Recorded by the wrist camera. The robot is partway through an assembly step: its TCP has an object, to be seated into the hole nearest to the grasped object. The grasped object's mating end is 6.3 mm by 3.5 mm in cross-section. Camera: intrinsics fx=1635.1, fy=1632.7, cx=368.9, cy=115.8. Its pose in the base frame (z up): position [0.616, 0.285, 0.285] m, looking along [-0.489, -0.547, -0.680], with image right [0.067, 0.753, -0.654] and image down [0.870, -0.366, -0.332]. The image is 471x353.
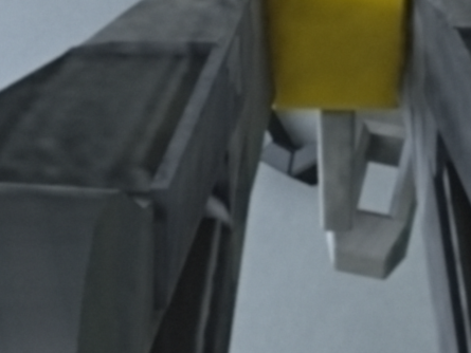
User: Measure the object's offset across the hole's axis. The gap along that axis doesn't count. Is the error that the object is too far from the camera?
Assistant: No
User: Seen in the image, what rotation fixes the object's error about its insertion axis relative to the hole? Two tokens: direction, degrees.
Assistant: clockwise 12.6
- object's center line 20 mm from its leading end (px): [337, 111]
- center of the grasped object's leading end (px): [337, 217]
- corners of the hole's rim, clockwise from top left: [368, 125], [408, 133], [390, 213], [348, 205]
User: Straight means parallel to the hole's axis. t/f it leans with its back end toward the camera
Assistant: false
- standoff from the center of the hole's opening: 1.6 mm
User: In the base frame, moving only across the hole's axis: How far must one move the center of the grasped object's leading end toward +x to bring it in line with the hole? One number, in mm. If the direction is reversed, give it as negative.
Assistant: -6.4
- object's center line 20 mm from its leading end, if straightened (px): [338, 126]
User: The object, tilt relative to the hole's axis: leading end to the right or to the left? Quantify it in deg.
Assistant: 0.5° right
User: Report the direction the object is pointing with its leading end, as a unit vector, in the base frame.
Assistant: [0.08, -0.67, -0.74]
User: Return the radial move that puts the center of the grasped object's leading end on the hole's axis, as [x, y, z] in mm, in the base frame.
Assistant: [-6.4, 3.6, -3.2]
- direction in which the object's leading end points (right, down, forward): [-0.01, 0.56, 0.83]
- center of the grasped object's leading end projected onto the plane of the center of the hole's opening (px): [337, 224]
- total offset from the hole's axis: 8.0 mm
